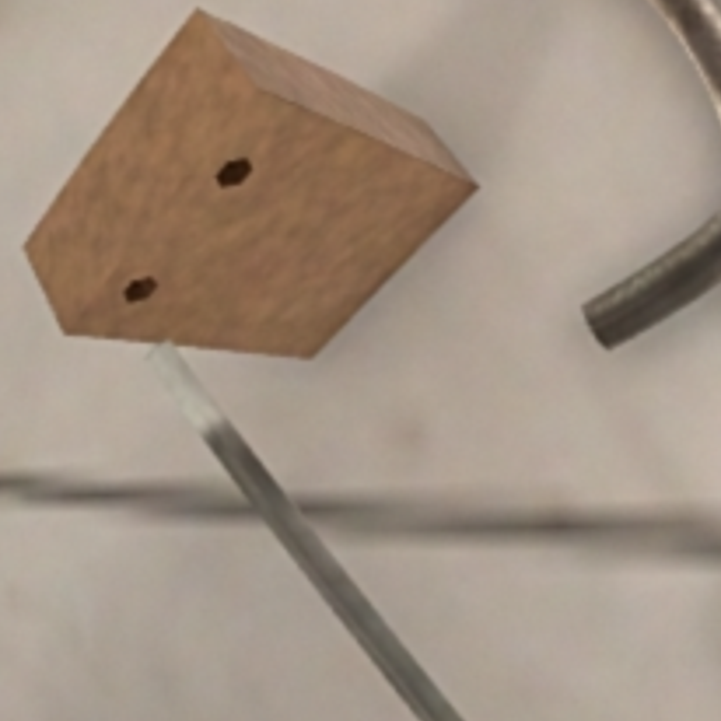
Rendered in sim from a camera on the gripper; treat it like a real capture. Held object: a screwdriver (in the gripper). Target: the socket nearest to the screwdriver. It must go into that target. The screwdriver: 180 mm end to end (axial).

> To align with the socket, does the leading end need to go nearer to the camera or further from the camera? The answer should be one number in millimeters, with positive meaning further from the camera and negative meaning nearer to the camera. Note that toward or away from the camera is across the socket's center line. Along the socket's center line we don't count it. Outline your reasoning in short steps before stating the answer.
Leading end at [159, 351], socket at [140, 290]
Gap along the axis ≈ 19.9 mm
Pushed straight in, it lands at [116, 273]
Its miss has a component of 25.8 px nearer to the camera
Scale that way ≈ 2.99 px/mm
Offset = 25.8 / 2.99 = 8.6 mm
Answer: 8.6
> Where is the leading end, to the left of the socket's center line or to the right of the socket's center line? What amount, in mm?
2.4 mm left
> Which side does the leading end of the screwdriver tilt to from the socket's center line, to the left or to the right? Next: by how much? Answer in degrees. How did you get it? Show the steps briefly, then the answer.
Leading end at [159, 351]
50 mm back along its center line: [320, 576]
If it were straight, that would be at [293, 587]
The difference has a component of 28.6 px to the right
At about 6.15 px/mm, that's 28.6 / 6.15 = 4.7 mm
Its rear end leans asin(4.7 / 50) = 5° that way, so its leading end points to the left
Answer: 5° left
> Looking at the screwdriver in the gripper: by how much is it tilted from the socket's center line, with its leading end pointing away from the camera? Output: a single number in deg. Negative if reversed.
-5
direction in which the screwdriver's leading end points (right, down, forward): [-0.60, -0.77, 0.22]
